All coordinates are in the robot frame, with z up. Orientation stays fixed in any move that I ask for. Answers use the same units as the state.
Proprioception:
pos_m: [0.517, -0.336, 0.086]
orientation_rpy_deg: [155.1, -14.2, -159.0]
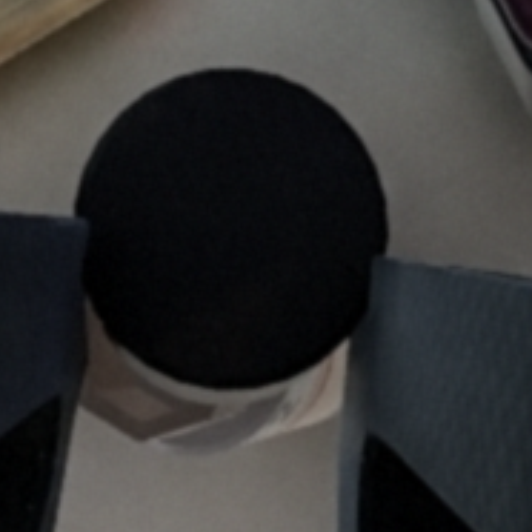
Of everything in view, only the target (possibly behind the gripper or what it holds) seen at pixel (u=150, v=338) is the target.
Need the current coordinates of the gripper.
[0.517, -0.336, 0.086]
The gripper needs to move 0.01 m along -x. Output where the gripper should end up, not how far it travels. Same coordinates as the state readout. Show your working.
Now at [0.517, -0.336, 0.086]
Move by [-0.010, 0.000, 0.000]
x: 0.517 - 0.010 = 0.507
y: -0.336 + 0.000 = -0.336
z: 0.086 + 0.000 = 0.086
Answer: [0.507, -0.336, 0.086]
